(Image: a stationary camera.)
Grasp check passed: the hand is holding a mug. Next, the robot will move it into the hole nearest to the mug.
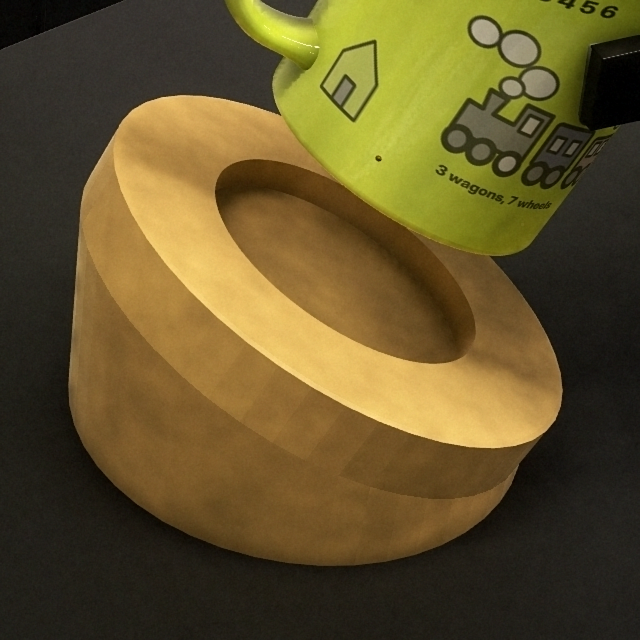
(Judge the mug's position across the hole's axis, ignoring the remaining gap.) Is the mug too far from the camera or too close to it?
Too far from the camera, by 2.1 mm.

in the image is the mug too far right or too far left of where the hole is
too far left

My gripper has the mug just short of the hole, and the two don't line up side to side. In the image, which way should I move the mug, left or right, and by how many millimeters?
Right, 3.5 mm

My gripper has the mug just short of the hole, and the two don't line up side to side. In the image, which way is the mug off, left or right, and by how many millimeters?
Left, 3.5 mm
